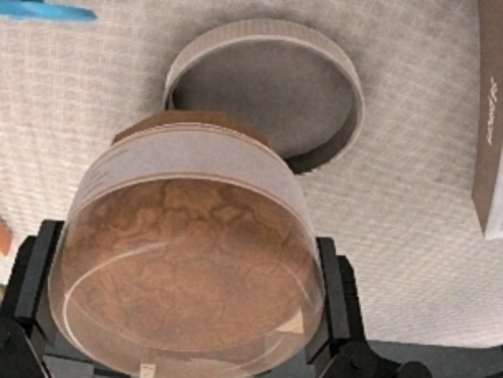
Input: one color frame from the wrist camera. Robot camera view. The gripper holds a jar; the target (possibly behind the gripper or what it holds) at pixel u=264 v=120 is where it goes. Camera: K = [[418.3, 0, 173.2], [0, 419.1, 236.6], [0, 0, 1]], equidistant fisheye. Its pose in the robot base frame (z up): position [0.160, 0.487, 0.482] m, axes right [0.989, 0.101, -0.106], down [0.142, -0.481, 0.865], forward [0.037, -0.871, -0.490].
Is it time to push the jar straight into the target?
Not yet. Swing the jar's tail end 3.5° to the left and 15.4° further from the camera, pivoting on its leading end. Move the jar 28 mm to the right and 14 mm nearer to the camera. Then guide it straight in.
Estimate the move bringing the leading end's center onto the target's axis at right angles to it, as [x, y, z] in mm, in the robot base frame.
[25.1, 19.2, 0.0]
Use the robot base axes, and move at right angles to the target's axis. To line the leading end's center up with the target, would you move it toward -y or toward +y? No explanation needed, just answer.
+y
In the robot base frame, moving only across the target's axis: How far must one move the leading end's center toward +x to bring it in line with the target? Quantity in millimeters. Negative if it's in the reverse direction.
25
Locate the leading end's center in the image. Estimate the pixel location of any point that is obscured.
(190, 194)
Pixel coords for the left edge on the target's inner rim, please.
(168, 117)
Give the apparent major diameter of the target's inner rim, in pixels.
189 px
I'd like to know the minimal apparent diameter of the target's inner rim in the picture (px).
138 px
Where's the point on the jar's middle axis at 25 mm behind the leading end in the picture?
(188, 239)
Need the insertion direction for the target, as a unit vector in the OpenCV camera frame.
[0.11, -0.87, 0.49]
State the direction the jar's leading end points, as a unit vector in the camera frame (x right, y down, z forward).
[0.06, -0.70, 0.71]
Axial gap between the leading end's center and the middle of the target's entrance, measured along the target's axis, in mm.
28 mm
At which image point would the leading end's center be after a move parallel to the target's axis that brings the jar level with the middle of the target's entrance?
(196, 141)
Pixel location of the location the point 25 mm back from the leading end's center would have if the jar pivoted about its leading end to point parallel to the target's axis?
(184, 250)
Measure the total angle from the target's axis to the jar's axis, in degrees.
15.7°
